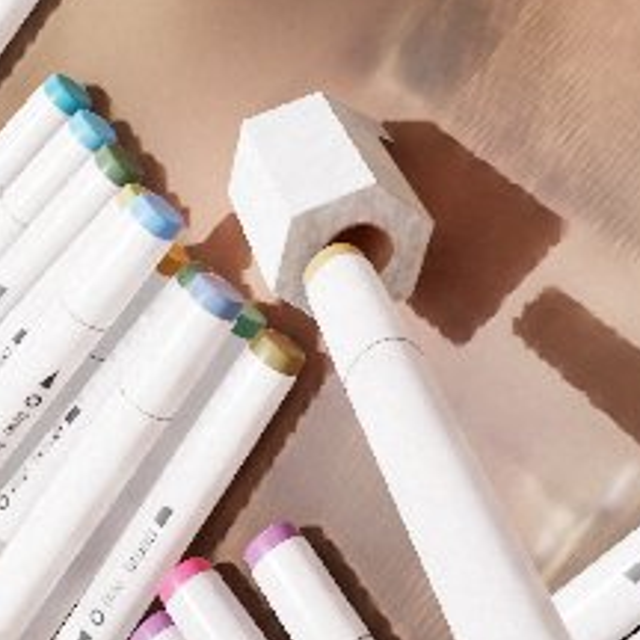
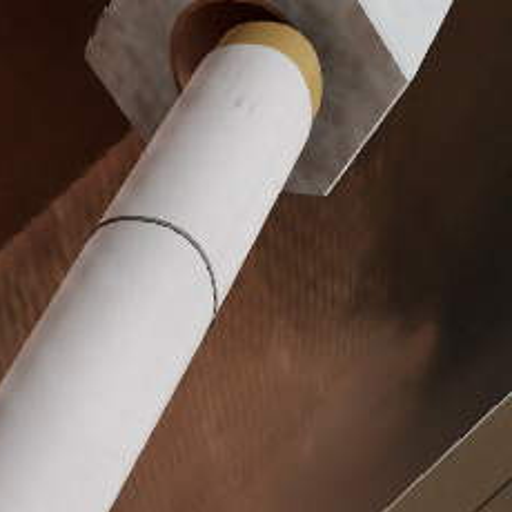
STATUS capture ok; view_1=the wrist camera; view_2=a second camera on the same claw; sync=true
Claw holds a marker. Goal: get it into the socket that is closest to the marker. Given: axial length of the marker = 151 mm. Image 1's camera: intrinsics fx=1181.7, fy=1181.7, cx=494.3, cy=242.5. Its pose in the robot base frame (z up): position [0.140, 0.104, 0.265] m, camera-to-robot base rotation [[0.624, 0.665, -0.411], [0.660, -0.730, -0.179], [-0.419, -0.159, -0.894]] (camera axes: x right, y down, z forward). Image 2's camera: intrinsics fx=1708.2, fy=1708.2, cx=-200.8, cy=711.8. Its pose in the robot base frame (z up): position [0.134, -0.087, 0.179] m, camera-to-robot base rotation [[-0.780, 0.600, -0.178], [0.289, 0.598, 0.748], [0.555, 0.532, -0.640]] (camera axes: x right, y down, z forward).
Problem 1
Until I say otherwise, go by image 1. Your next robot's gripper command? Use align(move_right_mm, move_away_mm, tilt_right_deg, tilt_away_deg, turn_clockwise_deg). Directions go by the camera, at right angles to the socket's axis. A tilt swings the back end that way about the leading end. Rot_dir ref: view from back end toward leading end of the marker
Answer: align(5.2, 3.9, 1, 0, 0)
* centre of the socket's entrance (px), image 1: (354, 258)
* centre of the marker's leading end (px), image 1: (333, 268)
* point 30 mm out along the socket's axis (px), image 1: (397, 336)
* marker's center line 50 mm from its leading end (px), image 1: (405, 417)
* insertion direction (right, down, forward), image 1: [-0.38, -0.53, 0.76]
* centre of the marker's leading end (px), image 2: (269, 74)
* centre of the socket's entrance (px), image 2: (238, 68)
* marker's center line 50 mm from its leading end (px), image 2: (97, 371)
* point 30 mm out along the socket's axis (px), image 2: (141, 234)
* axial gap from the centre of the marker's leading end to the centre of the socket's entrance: 5.0 mm
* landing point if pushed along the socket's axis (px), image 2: (285, 48)
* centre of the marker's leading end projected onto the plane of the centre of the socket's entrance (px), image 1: (327, 256)
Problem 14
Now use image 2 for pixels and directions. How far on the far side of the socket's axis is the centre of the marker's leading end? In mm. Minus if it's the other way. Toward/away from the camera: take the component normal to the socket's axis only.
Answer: -5.5
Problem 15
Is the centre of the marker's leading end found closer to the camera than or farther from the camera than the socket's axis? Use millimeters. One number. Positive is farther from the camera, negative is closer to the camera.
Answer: -5.5
